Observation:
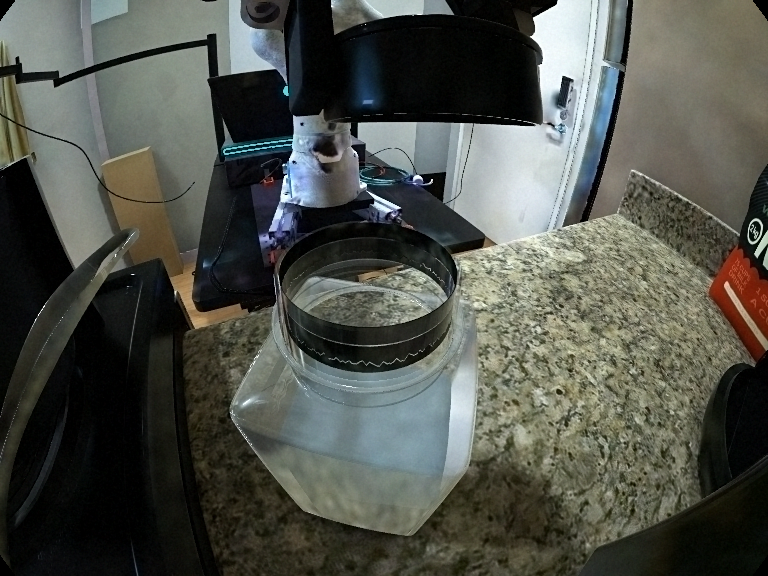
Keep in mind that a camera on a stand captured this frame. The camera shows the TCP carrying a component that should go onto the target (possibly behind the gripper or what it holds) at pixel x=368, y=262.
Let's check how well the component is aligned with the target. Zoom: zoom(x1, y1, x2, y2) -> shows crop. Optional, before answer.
zoom(120, 0, 540, 420)
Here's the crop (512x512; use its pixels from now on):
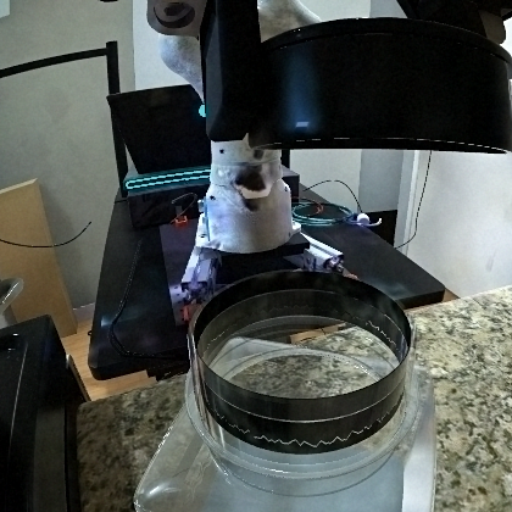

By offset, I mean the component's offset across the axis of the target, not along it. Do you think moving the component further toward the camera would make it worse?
No

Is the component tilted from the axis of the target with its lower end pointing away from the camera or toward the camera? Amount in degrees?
10.7° toward

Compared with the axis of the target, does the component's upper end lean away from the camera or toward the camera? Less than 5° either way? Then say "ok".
Away

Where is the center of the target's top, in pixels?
(302, 320)

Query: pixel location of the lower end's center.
(381, 145)

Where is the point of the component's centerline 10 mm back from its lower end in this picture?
(381, 99)

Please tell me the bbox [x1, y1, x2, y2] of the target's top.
[187, 268, 417, 404]

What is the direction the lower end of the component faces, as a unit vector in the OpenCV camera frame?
[0.03, 0.89, 0.46]

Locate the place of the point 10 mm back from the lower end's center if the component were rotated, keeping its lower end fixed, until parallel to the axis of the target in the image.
(385, 99)

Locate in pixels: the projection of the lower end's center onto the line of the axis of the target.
(304, 153)

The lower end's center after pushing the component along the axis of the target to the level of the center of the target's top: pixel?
(368, 286)
